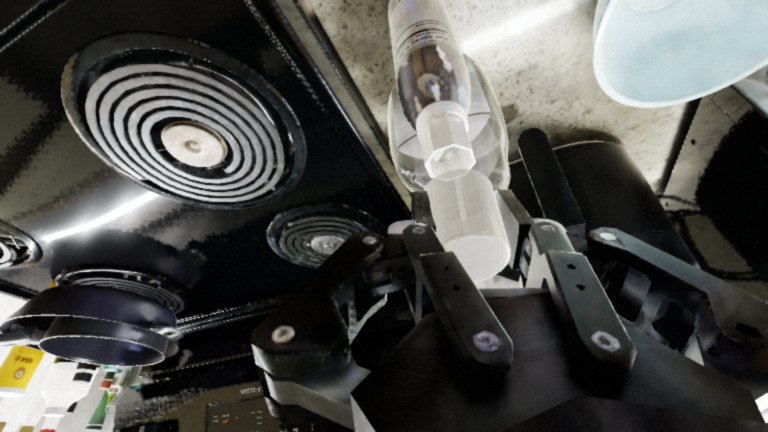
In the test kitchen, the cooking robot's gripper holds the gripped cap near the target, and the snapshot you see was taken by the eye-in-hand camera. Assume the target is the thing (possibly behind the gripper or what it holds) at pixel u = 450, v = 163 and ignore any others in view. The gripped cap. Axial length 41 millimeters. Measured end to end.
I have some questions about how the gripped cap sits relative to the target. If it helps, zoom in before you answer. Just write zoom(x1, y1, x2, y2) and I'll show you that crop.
zoom(350, 40, 570, 260)
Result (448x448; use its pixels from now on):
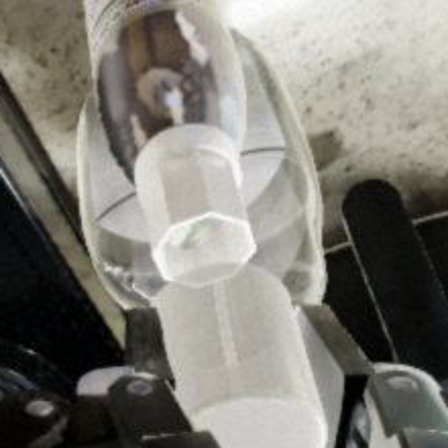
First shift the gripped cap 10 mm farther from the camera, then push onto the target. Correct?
No. Swing the gripped cap's tail end 9.3° farther from the camera, pivoting on its leading end. Then make that move, and guide it straight on.
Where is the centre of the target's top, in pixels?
(204, 251)
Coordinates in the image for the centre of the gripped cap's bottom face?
(218, 320)
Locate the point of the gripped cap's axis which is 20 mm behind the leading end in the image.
(230, 377)
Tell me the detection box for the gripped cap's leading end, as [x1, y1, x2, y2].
[146, 261, 291, 370]
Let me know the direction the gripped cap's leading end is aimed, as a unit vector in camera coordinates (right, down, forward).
[0.01, -0.70, 0.72]
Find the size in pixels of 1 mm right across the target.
3.6
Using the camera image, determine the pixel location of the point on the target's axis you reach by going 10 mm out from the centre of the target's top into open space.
(209, 277)
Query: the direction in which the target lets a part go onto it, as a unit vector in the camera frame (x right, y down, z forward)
[-0.05, -0.80, 0.60]
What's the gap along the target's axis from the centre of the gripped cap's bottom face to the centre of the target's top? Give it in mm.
33 mm
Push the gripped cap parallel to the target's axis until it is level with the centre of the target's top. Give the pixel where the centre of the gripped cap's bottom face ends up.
(197, 228)
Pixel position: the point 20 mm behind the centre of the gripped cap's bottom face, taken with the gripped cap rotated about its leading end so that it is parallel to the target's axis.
(233, 386)
